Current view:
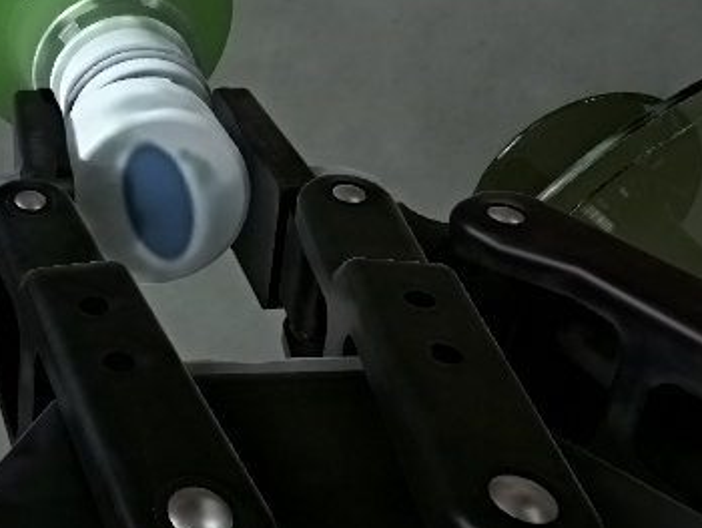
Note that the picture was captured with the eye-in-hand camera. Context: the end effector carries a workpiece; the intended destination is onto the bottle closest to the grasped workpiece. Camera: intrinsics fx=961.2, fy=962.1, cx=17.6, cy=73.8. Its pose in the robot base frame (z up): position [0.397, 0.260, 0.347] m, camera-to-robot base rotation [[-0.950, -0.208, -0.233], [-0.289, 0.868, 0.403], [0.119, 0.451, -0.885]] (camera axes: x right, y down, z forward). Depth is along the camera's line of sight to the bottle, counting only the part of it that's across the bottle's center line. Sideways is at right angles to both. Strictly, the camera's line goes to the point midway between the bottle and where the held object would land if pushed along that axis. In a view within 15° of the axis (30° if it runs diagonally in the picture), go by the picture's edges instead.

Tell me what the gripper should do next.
Swing the workpiece's rear end 10° away from the viewer, pivoting on its leading end. Move the workpiece 0.31 cm to the right. Then push it straight on.
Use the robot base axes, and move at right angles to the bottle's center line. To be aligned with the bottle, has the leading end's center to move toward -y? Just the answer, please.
yes
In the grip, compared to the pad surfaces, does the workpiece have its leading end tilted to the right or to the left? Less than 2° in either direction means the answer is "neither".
neither
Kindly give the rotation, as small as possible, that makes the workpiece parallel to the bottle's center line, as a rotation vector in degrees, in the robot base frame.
[-8, -6, 0]
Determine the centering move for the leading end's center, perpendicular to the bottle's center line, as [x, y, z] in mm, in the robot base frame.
[-2.3, -2.1, 0.0]
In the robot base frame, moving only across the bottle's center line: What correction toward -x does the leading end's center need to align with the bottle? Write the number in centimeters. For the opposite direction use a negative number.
+0.23
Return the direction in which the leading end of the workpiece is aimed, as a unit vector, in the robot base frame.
[-0.10, 0.15, -0.98]
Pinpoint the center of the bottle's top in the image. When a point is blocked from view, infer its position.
(145, 133)
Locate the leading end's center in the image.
(138, 160)
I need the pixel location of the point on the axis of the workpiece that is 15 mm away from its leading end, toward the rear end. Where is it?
(156, 197)
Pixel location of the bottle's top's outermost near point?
(119, 75)
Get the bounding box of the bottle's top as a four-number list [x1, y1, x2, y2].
[73, 68, 216, 193]
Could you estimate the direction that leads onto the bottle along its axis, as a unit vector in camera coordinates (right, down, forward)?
[-0.12, -0.45, 0.88]
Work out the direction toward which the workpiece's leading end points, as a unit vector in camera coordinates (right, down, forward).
[-0.07, -0.30, 0.95]
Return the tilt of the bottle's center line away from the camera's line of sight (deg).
34°
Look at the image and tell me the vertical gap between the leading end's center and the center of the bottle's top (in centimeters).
0.67 cm
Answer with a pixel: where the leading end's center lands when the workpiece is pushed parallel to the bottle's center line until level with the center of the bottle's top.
(129, 140)
